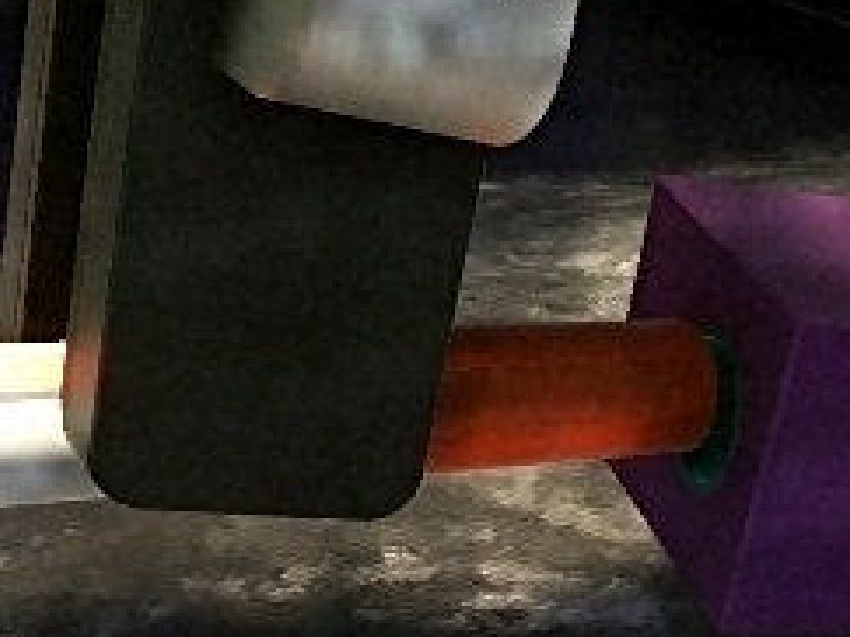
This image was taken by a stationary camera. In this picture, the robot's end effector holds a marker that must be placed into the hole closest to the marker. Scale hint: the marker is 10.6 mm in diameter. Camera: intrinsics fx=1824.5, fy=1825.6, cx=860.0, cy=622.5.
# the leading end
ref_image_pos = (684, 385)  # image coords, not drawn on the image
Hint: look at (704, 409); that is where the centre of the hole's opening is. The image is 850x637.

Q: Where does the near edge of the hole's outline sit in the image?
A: (735, 412)
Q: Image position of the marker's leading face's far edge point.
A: (650, 384)
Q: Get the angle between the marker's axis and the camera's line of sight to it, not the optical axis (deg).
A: 58
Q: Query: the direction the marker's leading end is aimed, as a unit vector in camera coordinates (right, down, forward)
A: [0.80, -0.13, 0.59]
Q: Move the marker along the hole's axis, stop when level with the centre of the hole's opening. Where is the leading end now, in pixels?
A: (707, 387)
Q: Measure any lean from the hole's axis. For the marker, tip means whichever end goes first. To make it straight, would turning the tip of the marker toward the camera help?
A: Yes
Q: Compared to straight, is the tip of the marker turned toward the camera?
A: No
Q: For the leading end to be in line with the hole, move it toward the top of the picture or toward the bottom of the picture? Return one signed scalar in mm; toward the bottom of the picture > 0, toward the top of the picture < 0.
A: +2
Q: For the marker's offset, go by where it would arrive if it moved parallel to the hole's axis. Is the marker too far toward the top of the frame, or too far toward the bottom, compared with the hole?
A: Too far toward the top
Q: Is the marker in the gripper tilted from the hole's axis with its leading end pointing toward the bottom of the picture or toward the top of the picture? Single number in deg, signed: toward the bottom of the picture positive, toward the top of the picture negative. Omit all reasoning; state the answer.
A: -6
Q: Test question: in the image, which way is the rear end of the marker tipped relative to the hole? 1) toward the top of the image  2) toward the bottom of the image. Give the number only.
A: 2
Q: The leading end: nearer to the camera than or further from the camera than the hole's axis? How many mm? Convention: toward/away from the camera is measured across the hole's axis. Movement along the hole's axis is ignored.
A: 0 mm
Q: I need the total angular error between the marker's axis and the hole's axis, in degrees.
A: 11
